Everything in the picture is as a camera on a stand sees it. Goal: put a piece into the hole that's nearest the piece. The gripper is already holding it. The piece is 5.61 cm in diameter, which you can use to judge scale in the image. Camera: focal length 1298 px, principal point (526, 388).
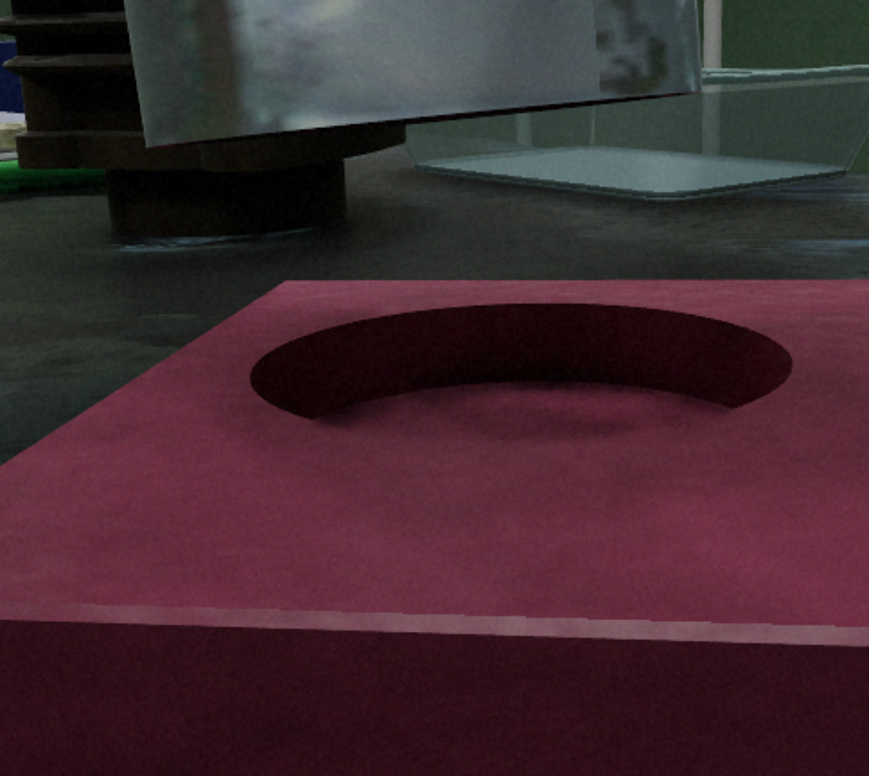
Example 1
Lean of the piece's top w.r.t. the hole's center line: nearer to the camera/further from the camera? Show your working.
If it were straight, the piece would be seen about 86° from end-on
It's seen about 91° from end-on
Its top leans 91 - 86 = 5° further from the camera, so its leading end points nearer to the camera
Answer: further
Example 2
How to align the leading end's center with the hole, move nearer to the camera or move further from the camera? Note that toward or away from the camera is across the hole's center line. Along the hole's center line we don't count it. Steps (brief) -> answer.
Leading end at (428, 120), hole at (521, 358)
Gap along the axis ≈ 25.1 mm
Pushed straight in, it lands at (438, 357)
Its miss has a component of 3.7 px further from the camera
Scale that way ≈ 2.28 px/mm
Offset = 3.7 / 2.28 = 1.6 mm
Answer: nearer
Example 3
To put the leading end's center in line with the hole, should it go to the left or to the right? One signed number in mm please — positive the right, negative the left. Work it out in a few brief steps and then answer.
Leading end at (428, 120), hole at (521, 358)
Gap along the axis ≈ 25.1 mm
Pushed straight in, it lands at (438, 357)
Its miss has a component of 82.7 px to the left
Scale that way ≈ 9.32 px/mm
Offset = 82.7 / 9.32 = 8.9 mm
Answer: 8.9
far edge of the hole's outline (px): (512, 303)
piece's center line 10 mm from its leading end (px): (416, 19)
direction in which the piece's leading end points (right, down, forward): [0.10, 0.98, 0.20]
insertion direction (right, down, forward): [0.02, 0.96, 0.27]
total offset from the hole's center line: 9.0 mm
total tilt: 6°
